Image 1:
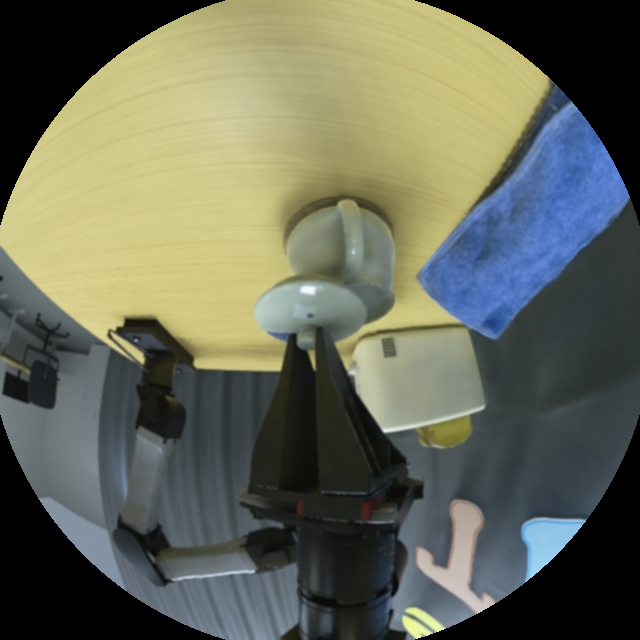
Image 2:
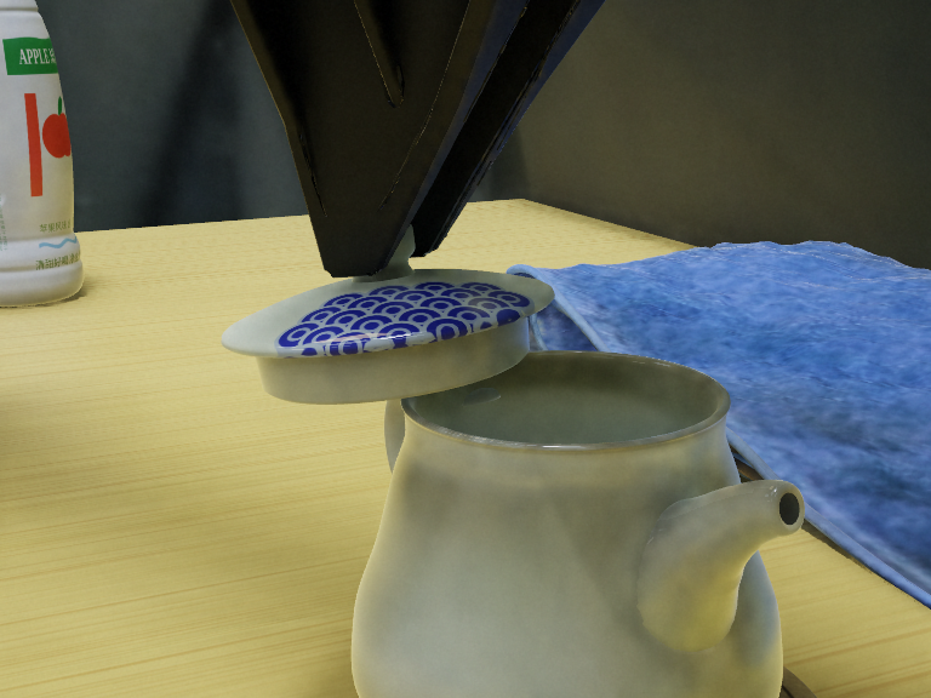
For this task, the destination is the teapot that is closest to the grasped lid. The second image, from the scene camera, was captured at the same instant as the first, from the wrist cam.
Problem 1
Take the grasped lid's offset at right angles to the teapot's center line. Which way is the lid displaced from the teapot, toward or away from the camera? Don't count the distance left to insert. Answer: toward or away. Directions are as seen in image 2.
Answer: away
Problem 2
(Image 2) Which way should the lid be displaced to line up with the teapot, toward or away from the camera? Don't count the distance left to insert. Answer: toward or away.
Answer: toward
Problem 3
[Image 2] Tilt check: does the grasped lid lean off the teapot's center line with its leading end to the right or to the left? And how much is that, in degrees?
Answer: right, 6.3°
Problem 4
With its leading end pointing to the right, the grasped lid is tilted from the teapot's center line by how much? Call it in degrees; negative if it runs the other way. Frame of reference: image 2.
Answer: 6.3
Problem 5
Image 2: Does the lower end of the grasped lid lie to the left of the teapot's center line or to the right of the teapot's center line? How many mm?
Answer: left, 31.7 mm
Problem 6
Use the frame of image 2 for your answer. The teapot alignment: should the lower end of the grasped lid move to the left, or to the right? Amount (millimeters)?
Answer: right, 31.7 mm
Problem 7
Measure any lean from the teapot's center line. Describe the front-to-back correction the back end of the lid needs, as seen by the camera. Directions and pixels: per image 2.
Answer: Leaning toward the camera
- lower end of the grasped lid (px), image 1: (310, 303)
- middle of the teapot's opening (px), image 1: (349, 309)
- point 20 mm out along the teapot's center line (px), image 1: (353, 336)
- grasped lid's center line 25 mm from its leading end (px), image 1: (310, 340)
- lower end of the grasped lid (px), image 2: (397, 369)
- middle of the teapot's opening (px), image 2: (563, 392)
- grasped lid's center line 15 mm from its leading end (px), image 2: (385, 292)
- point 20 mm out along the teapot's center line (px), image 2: (563, 289)
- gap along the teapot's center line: 4.5 mm
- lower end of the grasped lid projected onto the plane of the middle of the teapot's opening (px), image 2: (397, 391)
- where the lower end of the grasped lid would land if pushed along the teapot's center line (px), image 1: (310, 296)
